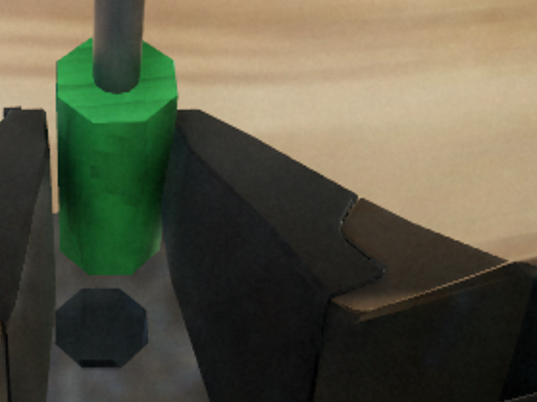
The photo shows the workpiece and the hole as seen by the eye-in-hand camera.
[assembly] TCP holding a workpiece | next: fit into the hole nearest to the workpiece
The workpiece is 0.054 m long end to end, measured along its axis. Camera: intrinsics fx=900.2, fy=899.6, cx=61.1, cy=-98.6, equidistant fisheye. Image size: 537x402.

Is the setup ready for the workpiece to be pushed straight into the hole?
Yes. It's lined up and straight, so push it straight in.

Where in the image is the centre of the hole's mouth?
(101, 327)

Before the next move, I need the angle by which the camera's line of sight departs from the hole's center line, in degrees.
26°

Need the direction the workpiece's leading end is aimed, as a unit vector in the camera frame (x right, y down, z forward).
[0.01, 0.82, 0.57]

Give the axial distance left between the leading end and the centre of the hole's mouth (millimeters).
28.8 mm

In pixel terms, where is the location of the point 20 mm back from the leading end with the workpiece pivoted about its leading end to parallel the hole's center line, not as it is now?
(114, 144)

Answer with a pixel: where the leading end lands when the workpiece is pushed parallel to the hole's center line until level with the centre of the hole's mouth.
(103, 328)
